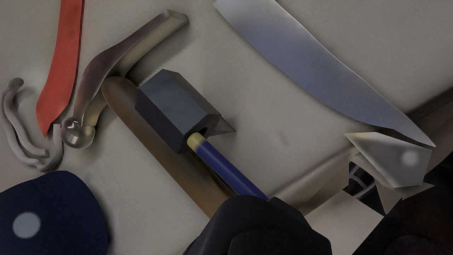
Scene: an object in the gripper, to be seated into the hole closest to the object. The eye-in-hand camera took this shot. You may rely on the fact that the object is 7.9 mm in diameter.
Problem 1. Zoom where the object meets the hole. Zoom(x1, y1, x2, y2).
zoom(130, 90, 230, 190)
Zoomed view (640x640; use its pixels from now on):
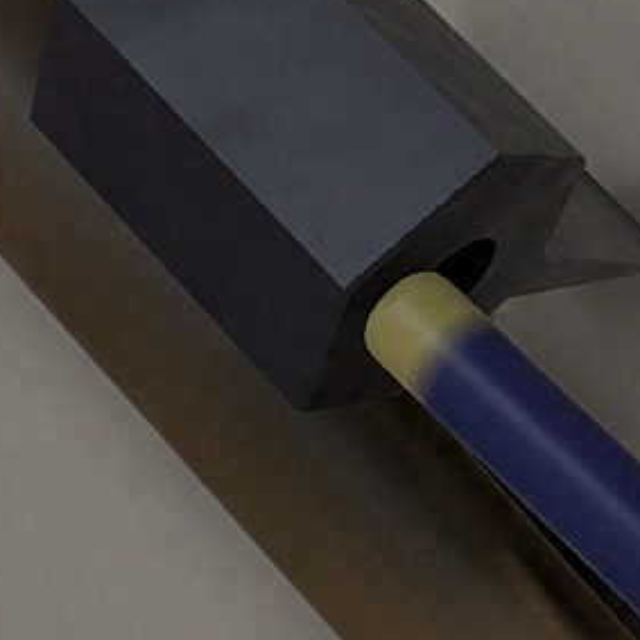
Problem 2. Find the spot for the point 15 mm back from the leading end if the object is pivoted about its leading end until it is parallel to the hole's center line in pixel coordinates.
(531, 445)
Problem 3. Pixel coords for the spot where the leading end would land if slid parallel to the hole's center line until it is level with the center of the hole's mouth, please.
(383, 290)
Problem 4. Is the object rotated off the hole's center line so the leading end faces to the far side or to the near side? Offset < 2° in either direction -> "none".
far side
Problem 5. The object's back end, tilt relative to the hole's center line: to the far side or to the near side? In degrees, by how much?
5° to the near side
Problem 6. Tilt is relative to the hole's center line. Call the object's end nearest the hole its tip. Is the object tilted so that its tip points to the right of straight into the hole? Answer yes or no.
no
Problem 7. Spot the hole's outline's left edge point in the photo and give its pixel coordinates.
(400, 331)
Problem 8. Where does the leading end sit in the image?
(397, 305)
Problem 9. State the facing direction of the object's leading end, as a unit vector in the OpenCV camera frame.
[-0.70, -0.62, 0.37]
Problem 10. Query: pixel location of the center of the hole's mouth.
(447, 285)
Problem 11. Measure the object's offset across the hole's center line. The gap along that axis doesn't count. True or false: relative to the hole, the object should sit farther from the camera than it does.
True
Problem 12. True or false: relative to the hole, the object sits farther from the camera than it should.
False
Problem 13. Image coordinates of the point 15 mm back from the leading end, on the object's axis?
(533, 435)
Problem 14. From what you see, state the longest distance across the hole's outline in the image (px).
130
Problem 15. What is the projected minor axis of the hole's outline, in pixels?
42
